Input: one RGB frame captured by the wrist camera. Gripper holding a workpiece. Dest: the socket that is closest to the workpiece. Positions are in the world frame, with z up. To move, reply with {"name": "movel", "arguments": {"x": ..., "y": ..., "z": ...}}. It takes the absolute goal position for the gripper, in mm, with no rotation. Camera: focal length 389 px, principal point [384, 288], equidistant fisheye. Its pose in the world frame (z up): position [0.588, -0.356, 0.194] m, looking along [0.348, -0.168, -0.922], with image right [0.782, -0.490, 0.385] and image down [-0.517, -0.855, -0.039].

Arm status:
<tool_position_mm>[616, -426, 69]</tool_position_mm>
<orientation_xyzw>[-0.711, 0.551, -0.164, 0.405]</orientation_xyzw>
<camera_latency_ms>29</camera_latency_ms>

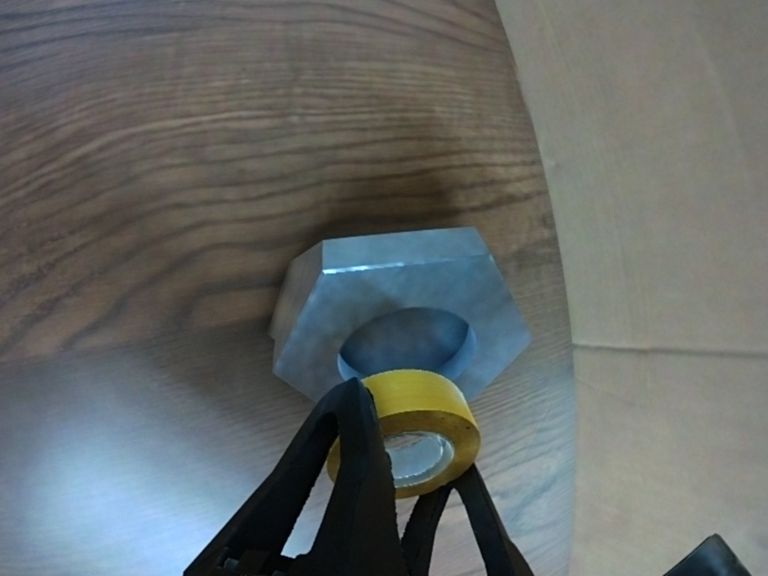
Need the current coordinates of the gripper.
[616, -426, 69]
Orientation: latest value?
[-0.711, 0.551, -0.164, 0.405]
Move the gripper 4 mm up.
{"name": "movel", "arguments": {"x": 616, "y": -426, "z": 73}}
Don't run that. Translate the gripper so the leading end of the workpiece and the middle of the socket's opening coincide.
{"name": "movel", "arguments": {"x": 639, "y": -415, "z": 51}}
